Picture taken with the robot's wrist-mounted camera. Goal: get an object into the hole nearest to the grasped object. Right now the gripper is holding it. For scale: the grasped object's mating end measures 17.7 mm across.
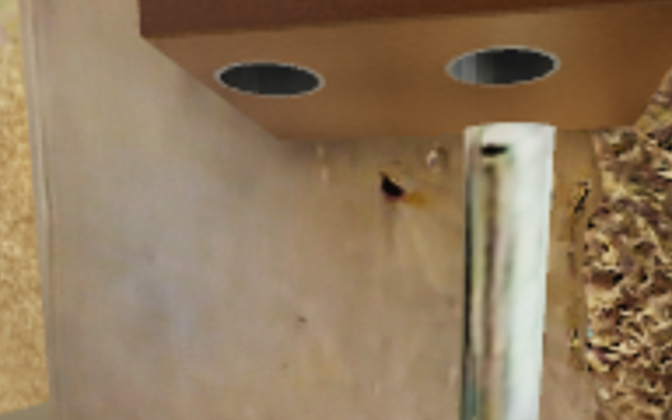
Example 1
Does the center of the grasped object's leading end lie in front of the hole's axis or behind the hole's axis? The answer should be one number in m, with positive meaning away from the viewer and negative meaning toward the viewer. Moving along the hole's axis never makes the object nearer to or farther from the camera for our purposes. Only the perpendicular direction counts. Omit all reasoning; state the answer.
0.0007
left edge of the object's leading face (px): (464, 130)
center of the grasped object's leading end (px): (509, 129)
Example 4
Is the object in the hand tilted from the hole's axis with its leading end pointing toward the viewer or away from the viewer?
toward
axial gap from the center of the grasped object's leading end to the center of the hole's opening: 0.0113 m
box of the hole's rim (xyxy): [451, 49, 554, 84]
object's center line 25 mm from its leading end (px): (504, 258)
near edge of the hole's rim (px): (502, 49)
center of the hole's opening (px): (502, 67)
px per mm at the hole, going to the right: 5.1
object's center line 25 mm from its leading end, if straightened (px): (506, 258)
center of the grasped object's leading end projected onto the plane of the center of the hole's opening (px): (510, 68)
